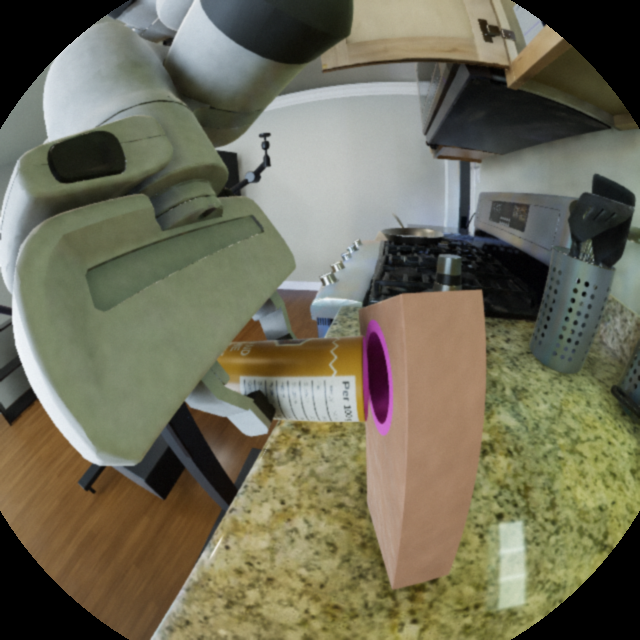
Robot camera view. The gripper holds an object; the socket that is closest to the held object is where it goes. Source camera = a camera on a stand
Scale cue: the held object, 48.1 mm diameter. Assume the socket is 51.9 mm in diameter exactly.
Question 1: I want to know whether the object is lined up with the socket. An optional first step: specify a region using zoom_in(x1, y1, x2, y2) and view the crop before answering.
zoom_in(90, 190, 410, 510)
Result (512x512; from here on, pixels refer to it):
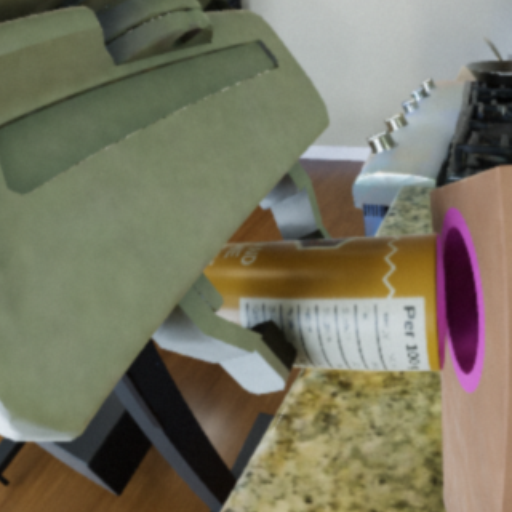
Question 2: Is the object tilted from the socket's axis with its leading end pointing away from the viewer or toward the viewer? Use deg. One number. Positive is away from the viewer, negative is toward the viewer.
-13
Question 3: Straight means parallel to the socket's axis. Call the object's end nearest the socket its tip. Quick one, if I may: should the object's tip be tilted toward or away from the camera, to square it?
Away
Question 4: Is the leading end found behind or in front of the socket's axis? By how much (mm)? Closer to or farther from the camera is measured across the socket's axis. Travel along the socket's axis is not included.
Can't tell exactly from this view: probably between 9.0 mm in front and 3.0 mm behind. I'd look again from closer, or from another side.
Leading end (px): (441, 301)
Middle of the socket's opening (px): (458, 300)
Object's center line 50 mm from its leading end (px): (306, 303)
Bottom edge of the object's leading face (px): (443, 369)
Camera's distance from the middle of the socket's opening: 14.5 cm
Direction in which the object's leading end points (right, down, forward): [0.97, -0.07, -0.23]
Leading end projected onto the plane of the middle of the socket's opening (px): (457, 299)
